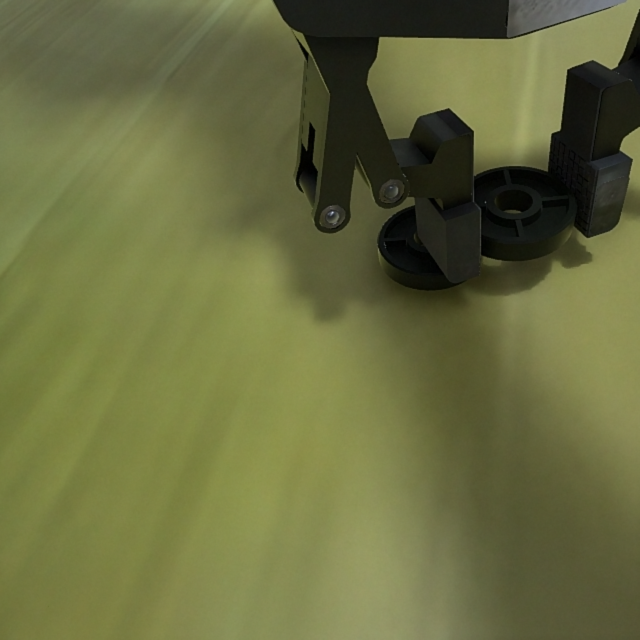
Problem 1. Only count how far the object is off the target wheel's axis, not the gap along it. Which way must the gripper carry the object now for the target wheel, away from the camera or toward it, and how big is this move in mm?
Away from the camera, 0.9 mm.

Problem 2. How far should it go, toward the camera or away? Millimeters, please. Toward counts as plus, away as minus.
-0.9 mm

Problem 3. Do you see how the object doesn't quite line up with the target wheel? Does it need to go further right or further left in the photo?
It needs to go further left.

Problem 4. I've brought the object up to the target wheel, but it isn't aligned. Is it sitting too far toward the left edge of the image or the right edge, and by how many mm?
The right edge, 18.8 mm
